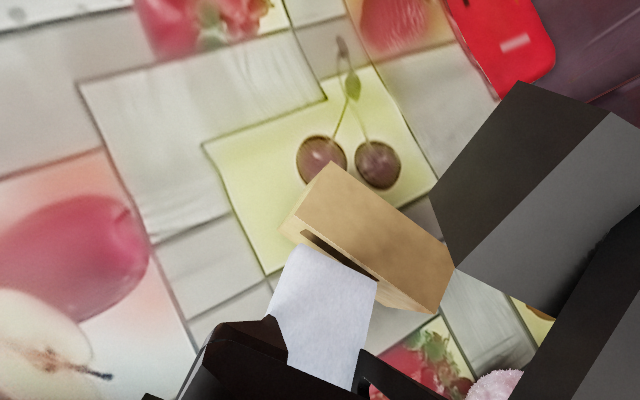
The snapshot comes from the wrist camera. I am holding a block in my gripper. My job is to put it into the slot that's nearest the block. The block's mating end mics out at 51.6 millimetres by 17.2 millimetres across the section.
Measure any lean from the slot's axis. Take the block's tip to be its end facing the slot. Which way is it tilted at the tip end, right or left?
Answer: left

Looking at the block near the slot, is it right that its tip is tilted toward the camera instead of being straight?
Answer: No

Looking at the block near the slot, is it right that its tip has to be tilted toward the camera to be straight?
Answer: Yes

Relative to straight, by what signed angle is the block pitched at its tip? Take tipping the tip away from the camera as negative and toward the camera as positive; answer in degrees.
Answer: -14°
